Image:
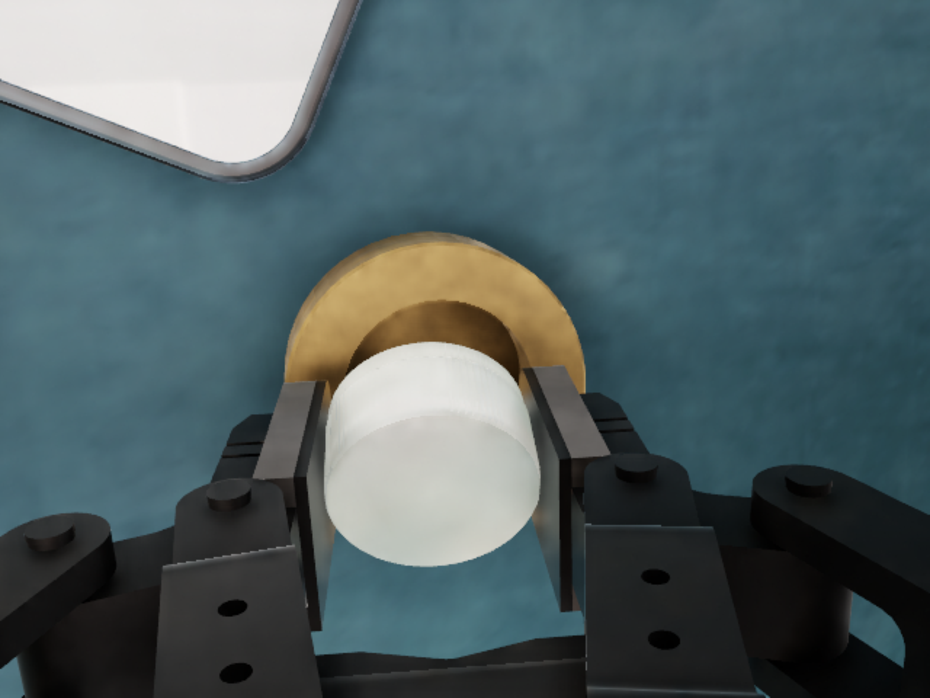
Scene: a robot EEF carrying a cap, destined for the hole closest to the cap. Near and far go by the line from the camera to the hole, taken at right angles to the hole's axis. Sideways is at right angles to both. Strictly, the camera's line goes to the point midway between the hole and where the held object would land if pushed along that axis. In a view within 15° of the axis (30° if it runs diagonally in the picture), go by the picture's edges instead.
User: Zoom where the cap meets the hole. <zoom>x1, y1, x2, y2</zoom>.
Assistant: <zoom>230, 180, 630, 580</zoom>
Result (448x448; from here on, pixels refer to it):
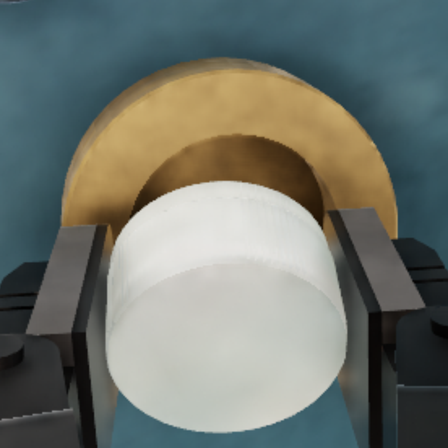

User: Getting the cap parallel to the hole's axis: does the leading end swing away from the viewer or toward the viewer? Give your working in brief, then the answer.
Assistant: Leading end at [220, 268]
10 mm back along its center line: [224, 318]
If it were straight, that would be at [231, 290]
The difference has a component of 24.3 px away from the viewer
At about 7.17 px/mm, that's 24.3 / 7.17 = 3.4 mm
Its tail end leans asin(3.4 / 10) = 20° that way, so its leading end points toward the viewer
Answer: away

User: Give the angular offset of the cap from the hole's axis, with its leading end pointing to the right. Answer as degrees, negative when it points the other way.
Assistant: +14

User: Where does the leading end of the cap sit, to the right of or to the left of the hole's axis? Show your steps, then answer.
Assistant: Leading end at [220, 268], hole at [234, 240]
Gap along the axis ≈ 13.1 mm
Pushed straight in, it lands at [208, 242]
Its miss has a component of 24.3 px to the left
Scale that way ≈ 6.65 px/mm
Offset = 24.3 / 6.65 = 3.7 mm
Answer: left

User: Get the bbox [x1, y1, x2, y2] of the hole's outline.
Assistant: [127, 134, 338, 342]

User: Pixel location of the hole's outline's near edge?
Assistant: [186, 146]

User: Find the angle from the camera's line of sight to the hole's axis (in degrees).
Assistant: 18°

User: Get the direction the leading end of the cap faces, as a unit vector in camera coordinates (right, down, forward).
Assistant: [-0.09, -0.61, 0.79]

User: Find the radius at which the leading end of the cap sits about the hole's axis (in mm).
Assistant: 4.0 mm
